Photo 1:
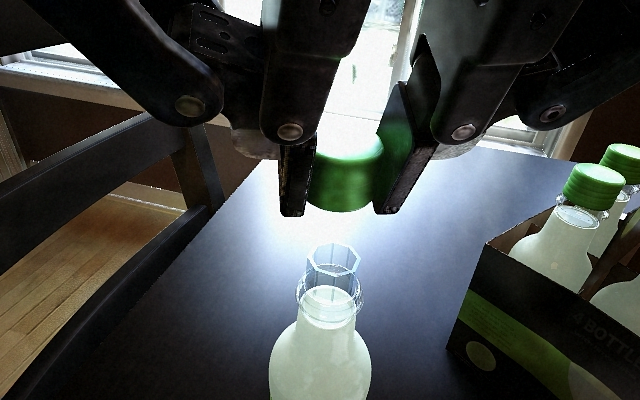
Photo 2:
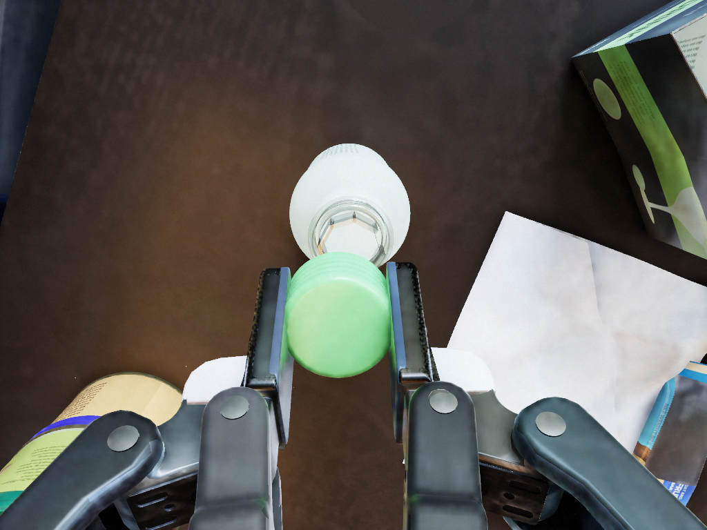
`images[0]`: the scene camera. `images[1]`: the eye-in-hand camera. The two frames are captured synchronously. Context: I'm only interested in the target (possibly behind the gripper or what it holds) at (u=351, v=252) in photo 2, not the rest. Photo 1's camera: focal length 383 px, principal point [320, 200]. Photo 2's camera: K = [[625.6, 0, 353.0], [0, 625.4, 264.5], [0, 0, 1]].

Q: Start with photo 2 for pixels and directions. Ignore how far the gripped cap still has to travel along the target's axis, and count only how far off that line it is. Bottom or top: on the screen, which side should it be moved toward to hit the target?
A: top

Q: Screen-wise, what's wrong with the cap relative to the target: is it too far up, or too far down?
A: It's too far down on the screen.

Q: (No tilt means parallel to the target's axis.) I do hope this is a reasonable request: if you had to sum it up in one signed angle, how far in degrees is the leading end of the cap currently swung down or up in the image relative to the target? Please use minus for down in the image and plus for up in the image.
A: +5.6°

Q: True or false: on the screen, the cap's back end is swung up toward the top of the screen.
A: False

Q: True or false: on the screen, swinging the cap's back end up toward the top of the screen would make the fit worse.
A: False

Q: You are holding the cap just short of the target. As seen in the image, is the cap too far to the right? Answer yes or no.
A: No

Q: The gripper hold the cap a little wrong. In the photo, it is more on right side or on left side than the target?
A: Left side
